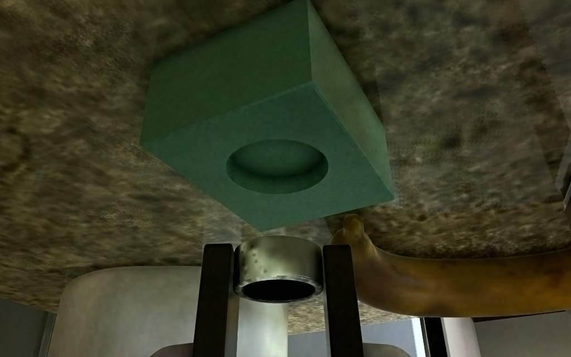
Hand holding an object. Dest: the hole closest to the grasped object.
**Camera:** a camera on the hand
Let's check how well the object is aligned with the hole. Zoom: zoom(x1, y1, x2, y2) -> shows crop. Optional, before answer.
zoom(140, 60, 400, 320)
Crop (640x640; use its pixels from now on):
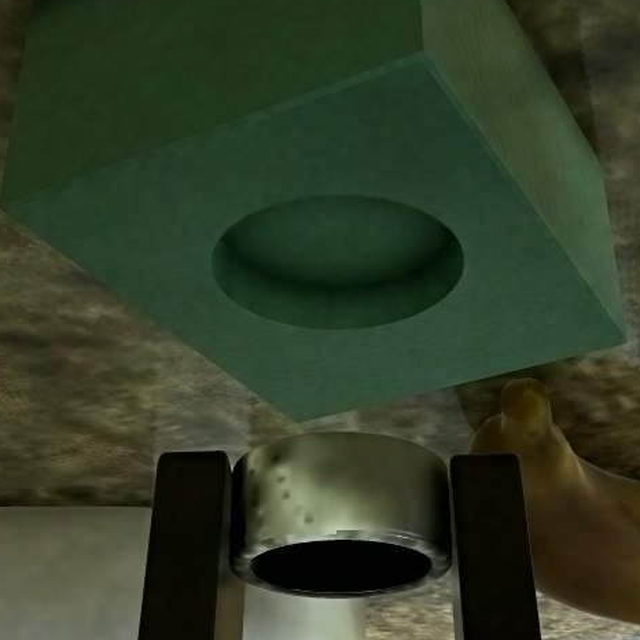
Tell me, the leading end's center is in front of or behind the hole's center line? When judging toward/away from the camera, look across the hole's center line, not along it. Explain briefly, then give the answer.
Leading end at [340, 472], hole at [338, 268]
Gap along the axis ≈ 24.0 mm
Pushed straight in, it lands at [338, 287]
Its miss has a component of 19.7 px away from the viewer
Scale that way ≈ 4.38 px/mm
Offset = 19.7 / 4.38 = 4.5 mm
=> behind
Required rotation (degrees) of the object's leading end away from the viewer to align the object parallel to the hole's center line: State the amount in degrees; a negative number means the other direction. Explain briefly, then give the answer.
Leading end at [340, 472]
10 mm back along its center line: [340, 560]
If it were straight, that would be at [341, 560]
The difference has a component of 0.6 px away from the viewer
At about 3.01 px/mm, that's 0.6 / 3.01 = 0.2 mm
Its tail end leans asin(0.2 / 10) = 1° that way, so its leading end points toward the viewer
=> 1
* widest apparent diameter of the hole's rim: 253 px
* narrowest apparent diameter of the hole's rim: 135 px
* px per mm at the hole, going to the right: 8.5
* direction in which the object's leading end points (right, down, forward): [-0.01, -0.87, 0.50]
